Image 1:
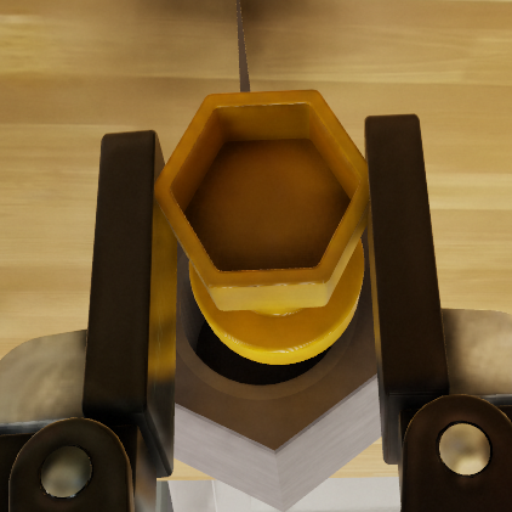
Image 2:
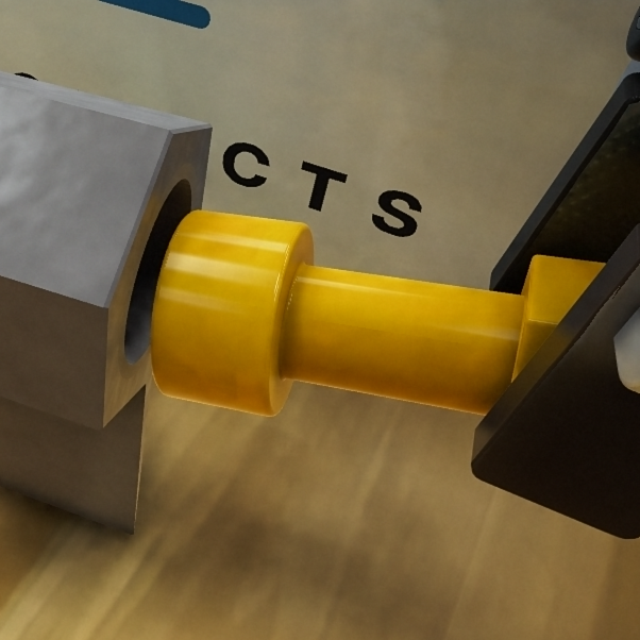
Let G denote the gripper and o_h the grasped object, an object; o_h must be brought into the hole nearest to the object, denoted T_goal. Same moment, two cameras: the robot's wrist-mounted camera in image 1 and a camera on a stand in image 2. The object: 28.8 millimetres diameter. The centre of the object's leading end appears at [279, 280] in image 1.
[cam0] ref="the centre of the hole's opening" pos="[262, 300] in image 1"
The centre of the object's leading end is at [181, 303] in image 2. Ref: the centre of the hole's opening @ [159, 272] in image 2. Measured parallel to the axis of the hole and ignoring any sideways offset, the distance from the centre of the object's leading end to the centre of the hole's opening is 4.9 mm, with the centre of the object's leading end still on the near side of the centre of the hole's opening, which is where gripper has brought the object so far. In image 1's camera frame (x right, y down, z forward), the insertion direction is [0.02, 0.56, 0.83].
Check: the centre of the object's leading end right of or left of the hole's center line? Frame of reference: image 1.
right

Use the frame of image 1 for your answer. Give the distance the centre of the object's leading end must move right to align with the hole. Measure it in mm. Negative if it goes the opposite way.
-3.4

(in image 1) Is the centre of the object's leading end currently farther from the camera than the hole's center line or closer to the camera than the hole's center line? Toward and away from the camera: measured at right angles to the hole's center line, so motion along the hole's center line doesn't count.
farther

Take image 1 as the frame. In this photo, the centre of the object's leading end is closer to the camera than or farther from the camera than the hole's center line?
farther

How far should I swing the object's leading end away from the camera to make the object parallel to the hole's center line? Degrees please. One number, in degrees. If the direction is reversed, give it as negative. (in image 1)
-10

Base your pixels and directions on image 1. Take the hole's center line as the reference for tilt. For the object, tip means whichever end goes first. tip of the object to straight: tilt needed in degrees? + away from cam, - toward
-10°
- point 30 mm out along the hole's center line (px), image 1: [254, 236]
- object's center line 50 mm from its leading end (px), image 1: [269, 213]
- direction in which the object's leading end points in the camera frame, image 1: [0.01, 0.41, 0.91]
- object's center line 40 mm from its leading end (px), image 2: [456, 348]
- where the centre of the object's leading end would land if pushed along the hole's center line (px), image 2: [151, 294]
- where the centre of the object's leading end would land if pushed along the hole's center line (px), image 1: [280, 289]

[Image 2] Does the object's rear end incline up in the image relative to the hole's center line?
yes

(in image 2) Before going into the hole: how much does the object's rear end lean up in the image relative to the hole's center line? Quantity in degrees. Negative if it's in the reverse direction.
7
